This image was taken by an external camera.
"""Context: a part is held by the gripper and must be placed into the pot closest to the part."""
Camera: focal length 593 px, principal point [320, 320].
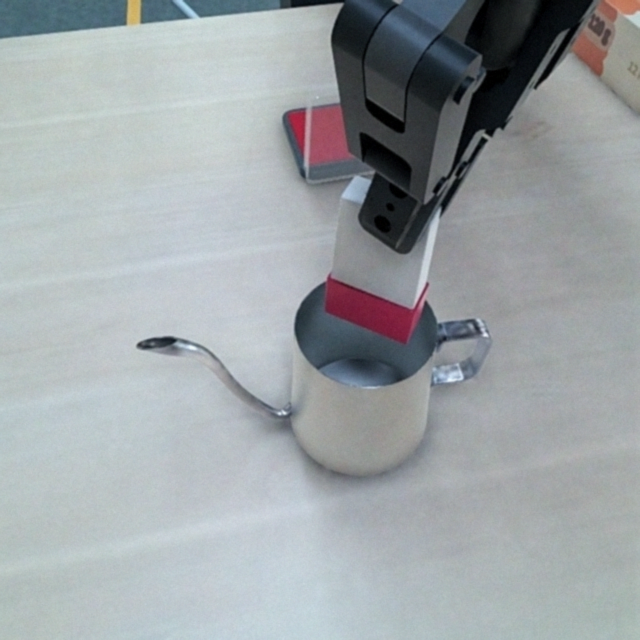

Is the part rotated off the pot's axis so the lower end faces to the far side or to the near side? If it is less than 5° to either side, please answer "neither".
neither

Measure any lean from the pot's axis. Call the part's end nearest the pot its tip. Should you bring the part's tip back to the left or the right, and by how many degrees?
The right, 2°

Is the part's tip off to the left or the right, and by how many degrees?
The left, 2°

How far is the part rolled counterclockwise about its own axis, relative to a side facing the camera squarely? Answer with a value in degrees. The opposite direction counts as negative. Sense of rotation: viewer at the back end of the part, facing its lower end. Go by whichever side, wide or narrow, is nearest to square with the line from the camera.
-16

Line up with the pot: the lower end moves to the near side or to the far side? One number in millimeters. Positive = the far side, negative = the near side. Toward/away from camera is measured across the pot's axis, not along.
-3

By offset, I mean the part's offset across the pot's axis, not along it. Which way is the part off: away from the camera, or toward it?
away

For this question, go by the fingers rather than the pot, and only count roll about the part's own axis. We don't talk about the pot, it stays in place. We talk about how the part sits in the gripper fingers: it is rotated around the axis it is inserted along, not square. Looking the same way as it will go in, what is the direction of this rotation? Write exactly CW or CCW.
CCW

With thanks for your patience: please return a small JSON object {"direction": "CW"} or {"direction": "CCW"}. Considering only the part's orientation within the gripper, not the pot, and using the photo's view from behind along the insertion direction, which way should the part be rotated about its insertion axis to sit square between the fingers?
{"direction": "CW"}
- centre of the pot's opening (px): [365, 326]
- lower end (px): [372, 313]
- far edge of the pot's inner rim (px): [371, 273]
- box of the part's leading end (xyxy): [323, 284, 420, 345]
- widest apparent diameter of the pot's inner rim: 141 px
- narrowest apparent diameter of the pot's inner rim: 112 px
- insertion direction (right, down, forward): [0.01, 0.61, 0.79]
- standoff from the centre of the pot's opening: 5 mm
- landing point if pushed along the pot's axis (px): [371, 321]
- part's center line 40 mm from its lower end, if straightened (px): [378, 248]
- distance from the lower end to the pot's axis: 4 mm
